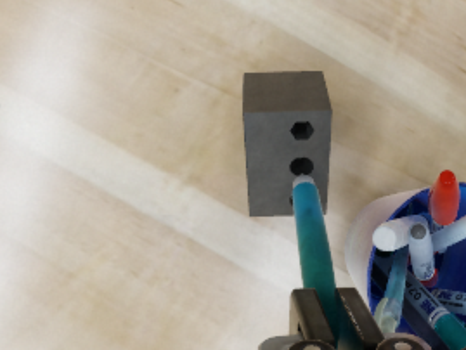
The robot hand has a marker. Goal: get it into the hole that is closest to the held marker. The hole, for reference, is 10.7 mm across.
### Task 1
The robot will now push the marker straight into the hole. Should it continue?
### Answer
Not yet. Swing the marker's tail end 6.9 degrees away from the camera, pivoting on its leading end. Shift the marker 3 mm away from the camera. Then push it straight in.
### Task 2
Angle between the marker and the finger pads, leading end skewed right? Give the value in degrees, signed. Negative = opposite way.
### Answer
2.7
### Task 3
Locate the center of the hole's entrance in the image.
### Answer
(301, 167)
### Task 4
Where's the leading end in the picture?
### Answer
(302, 174)
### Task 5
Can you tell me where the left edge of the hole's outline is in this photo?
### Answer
(289, 168)
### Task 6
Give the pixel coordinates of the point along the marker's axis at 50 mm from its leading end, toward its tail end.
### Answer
(313, 247)
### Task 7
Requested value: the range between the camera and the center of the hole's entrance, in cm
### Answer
24.1 cm
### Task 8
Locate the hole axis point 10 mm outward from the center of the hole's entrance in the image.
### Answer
(303, 180)
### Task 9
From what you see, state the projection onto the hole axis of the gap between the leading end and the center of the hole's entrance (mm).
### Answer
10 mm
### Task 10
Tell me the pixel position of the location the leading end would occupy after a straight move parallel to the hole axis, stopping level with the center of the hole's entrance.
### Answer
(300, 161)
